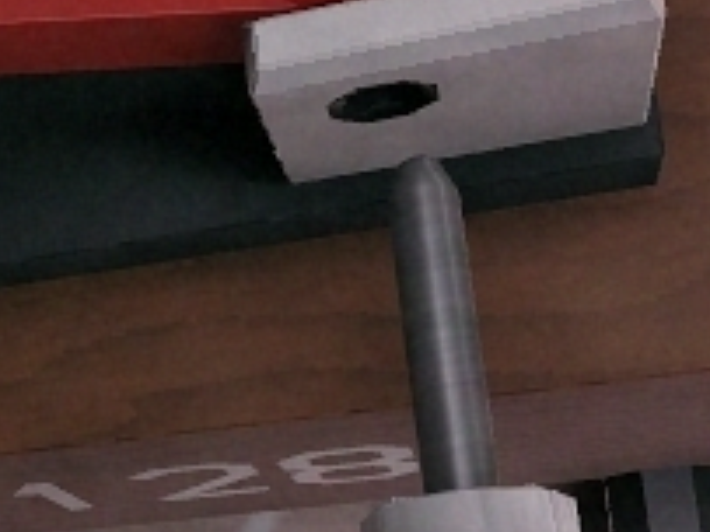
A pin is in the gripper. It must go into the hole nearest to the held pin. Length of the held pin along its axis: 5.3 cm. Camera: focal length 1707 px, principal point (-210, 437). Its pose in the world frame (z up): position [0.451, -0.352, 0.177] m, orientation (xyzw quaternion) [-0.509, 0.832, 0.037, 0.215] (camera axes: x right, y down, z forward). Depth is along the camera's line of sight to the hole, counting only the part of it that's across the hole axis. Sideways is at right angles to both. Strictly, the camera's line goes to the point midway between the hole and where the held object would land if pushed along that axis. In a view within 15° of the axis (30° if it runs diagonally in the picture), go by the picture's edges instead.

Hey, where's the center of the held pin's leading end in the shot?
(417, 160)
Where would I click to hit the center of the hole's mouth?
(382, 101)
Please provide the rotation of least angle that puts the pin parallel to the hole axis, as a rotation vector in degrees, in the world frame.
[-1, -4, -1]
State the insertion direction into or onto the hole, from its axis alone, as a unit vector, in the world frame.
[0.93, -0.38, 0.00]
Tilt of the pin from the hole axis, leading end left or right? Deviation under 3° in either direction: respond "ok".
ok
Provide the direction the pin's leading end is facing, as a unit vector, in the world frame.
[0.93, -0.36, -0.07]
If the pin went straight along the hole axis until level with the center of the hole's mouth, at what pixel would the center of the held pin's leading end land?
(407, 84)
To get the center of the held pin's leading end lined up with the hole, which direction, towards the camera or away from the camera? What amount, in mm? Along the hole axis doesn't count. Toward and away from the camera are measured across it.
3 mm away
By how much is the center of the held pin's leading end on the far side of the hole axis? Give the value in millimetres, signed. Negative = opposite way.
-3
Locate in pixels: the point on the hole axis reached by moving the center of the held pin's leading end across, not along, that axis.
(391, 176)
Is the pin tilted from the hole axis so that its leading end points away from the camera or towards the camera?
Away
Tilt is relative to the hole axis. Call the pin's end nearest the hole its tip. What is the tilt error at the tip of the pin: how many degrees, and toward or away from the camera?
4° away from the camera
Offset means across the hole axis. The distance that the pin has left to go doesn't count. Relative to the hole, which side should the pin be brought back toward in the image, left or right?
Left
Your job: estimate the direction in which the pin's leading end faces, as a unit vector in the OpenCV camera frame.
[-0.03, -0.97, 0.26]
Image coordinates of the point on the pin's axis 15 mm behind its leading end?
(443, 355)
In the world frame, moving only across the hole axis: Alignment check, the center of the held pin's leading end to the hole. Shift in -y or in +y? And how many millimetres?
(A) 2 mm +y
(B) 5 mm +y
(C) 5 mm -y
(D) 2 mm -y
A
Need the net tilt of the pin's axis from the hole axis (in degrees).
4
